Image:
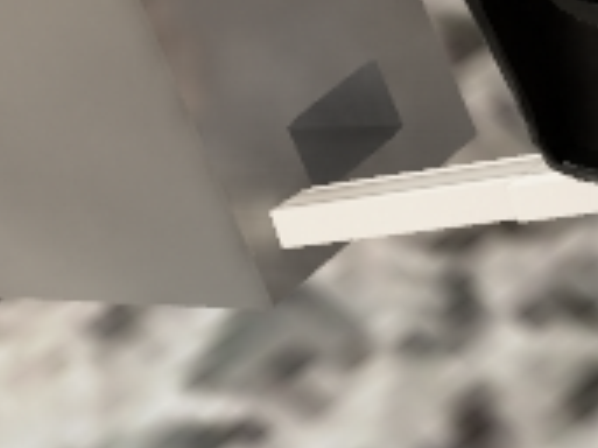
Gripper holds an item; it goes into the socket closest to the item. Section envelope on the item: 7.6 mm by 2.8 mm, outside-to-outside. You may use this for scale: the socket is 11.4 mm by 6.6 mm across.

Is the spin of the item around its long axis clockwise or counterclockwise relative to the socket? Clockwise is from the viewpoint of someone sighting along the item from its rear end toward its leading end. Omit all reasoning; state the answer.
Clockwise
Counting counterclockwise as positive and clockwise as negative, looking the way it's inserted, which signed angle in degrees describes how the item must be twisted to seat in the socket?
8°
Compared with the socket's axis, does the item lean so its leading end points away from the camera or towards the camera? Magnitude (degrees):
Towards, 5 degrees
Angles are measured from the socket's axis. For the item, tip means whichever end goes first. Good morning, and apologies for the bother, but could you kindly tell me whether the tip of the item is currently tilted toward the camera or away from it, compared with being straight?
Toward
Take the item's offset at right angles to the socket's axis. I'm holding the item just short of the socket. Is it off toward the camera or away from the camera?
It's off toward the camera.
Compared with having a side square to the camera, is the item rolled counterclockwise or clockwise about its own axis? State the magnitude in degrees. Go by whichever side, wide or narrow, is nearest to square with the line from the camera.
Counterclockwise, 17 degrees
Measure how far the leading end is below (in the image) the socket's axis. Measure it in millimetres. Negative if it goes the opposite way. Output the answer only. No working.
+7.1
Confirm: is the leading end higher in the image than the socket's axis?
No
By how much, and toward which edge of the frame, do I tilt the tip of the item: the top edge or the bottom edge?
6° toward the top edge
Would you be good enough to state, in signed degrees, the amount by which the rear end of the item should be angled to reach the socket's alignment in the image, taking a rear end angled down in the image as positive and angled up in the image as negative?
+6°
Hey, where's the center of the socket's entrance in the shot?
(346, 126)
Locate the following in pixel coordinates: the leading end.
(292, 218)
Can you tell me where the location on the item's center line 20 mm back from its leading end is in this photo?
(496, 190)
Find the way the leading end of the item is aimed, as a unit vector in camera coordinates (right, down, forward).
[-0.67, 0.22, 0.70]
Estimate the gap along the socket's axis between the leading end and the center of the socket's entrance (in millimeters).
1.9 mm
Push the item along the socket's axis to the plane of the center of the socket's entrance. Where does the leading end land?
(275, 217)
